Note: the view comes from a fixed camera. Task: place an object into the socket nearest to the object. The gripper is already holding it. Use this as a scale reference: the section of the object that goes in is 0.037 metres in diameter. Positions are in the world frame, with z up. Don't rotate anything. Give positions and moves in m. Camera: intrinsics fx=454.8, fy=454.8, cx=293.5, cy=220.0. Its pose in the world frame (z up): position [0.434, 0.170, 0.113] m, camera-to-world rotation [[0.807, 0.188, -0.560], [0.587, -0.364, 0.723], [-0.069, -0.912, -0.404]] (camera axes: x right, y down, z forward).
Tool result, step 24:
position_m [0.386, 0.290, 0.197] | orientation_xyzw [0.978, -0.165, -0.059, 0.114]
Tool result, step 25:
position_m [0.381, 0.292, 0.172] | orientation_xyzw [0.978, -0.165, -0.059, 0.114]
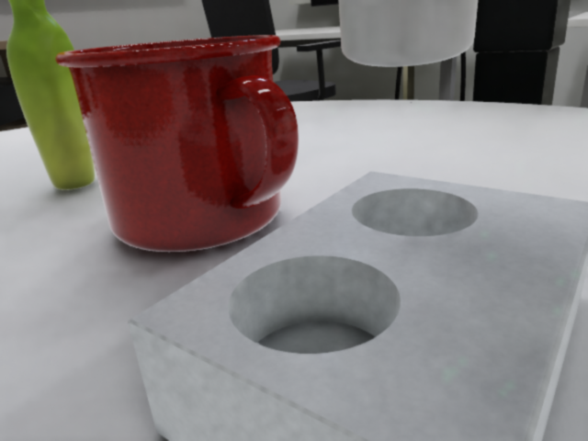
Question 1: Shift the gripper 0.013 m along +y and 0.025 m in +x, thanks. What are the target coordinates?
[0.406, 0.305, 0.172]
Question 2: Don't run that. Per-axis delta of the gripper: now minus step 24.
[-0.005, 0.002, -0.025]
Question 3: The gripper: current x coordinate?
0.381 m
